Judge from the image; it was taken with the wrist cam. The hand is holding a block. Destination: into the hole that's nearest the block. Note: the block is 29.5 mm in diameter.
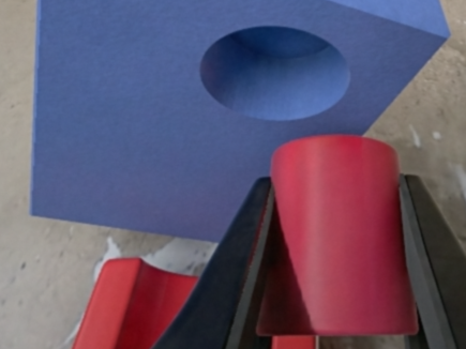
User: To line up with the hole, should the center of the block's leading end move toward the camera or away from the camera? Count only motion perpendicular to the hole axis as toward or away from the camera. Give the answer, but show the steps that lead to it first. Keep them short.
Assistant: Leading end at [335, 156], hole at [275, 78]
Gap along the axis ≈ 5.6 mm
Pushed straight in, it lands at [335, 133]
Its miss has a component of 53.7 px away from the camera
Scale that way ≈ 2.57 px/mm
Offset = 53.7 / 2.57 = 20.9 mm
Final answer: Toward
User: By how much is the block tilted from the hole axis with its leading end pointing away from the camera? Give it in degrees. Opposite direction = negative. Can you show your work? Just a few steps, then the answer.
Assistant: If it were straight, the block would be seen about 62° from end-on
It's seen about 73° from end-on
Its back end leans 73 - 62 = 11° away from the camera, so its leading end points toward the camera
Final answer: -11
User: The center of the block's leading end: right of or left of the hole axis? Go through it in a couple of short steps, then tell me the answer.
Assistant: Leading end at [335, 156], hole at [275, 78]
Gap along the axis ≈ 5.6 mm
Pushed straight in, it lands at [335, 133]
Its miss has a component of 61.3 px right
Scale that way ≈ 4.37 px/mm
Offset = 61.3 / 4.37 = 14.0 mm
Final answer: Right
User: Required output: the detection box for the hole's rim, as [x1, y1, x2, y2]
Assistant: [199, 26, 350, 120]
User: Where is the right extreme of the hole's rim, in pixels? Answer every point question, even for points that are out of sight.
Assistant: [349, 80]
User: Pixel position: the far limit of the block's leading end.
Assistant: [331, 174]
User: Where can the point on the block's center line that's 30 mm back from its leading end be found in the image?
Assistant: [337, 332]
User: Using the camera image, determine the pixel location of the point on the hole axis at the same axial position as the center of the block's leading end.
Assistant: [272, 101]
